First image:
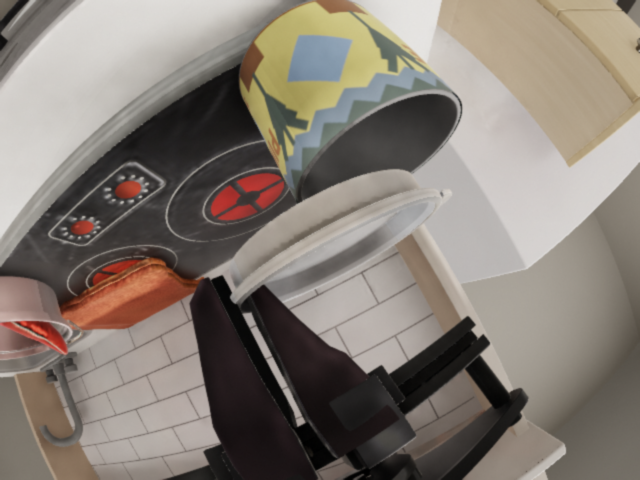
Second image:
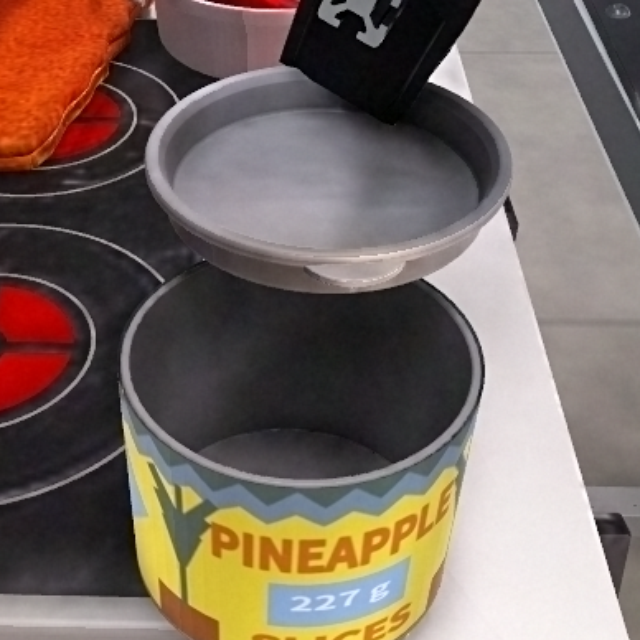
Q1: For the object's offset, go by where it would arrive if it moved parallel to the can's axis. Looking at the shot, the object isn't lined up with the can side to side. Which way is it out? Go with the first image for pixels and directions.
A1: Left
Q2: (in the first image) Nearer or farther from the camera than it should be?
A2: nearer
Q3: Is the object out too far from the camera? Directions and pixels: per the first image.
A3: No
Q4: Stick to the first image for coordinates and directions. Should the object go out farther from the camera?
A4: Yes
